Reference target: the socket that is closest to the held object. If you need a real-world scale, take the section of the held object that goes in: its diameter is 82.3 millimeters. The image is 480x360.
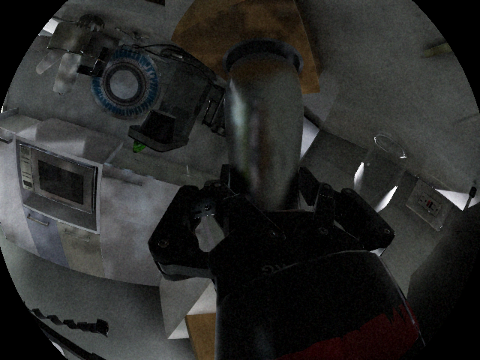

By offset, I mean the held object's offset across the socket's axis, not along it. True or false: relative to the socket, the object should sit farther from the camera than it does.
False

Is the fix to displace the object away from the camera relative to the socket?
No

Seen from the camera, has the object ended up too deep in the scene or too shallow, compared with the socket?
Too deep
